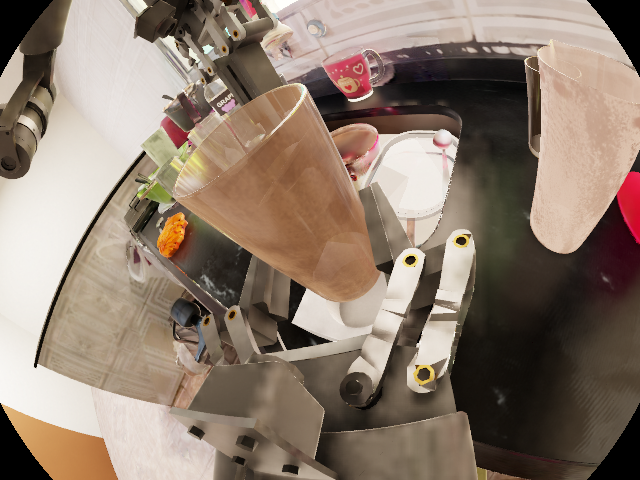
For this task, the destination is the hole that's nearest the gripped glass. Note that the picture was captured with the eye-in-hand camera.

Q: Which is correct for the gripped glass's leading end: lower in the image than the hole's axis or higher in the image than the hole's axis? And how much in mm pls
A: Higher, 6 mm

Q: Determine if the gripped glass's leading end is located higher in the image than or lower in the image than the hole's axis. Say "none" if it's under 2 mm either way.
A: Higher

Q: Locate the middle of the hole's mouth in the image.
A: [359, 291]

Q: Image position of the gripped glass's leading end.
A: [346, 267]

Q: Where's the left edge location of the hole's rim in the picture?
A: [325, 298]

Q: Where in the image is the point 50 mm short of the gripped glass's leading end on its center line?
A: [310, 224]

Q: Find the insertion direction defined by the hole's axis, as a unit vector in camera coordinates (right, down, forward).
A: [0.45, 0.54, 0.72]

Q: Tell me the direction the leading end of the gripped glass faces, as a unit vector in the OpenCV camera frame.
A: [0.46, 0.53, 0.72]

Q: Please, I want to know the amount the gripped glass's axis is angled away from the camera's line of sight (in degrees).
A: 35°

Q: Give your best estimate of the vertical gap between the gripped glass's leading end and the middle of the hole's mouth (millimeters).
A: 28 mm

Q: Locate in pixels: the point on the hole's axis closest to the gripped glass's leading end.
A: [346, 275]

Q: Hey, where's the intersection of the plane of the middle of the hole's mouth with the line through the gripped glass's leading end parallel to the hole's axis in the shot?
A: [359, 283]

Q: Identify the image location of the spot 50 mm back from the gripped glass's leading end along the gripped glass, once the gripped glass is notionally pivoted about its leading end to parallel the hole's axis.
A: [311, 223]
